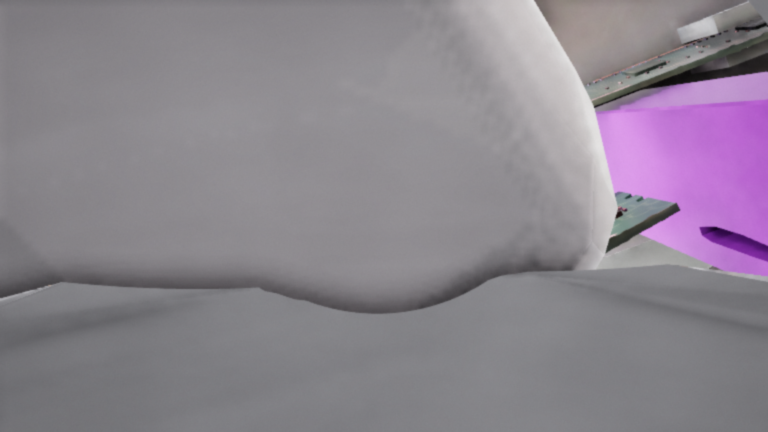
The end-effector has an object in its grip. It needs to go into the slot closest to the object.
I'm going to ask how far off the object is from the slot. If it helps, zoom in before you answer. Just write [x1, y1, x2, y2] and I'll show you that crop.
[490, 40, 760, 310]
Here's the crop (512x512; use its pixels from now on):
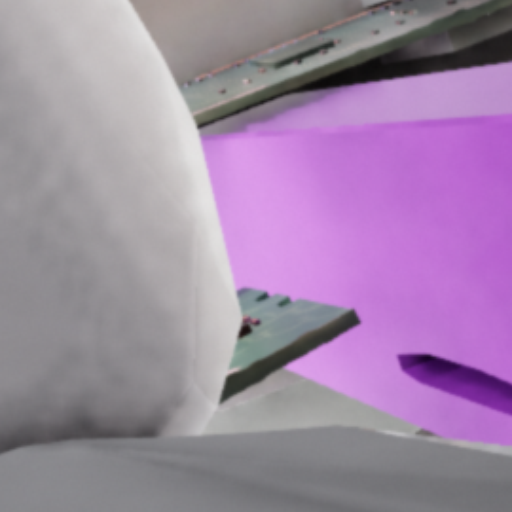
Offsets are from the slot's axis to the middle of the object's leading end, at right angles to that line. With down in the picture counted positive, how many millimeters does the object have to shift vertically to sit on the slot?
14.6 mm
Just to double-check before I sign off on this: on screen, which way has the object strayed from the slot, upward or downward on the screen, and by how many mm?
Upward, 14.6 mm
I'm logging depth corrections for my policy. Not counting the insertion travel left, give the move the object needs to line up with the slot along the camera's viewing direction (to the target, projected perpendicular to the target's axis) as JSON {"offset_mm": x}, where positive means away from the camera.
{"offset_mm": -3.5}
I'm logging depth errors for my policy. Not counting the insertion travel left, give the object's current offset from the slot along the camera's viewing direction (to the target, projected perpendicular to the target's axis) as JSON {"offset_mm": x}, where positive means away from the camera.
{"offset_mm": 3.5}
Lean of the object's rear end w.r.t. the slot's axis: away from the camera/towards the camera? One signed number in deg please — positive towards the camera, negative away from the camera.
-0.1
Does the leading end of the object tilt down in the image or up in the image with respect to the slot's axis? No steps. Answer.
Up
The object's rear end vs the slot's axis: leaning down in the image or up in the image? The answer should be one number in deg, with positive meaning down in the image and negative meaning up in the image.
8.8
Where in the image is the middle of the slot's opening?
(464,382)
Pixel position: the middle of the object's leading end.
(296,302)
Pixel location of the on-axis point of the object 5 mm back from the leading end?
(257,324)
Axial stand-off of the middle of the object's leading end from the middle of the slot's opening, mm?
11.9 mm
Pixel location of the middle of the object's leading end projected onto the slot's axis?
(359,421)
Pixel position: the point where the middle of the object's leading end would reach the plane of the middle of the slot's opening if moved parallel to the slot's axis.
(397,264)
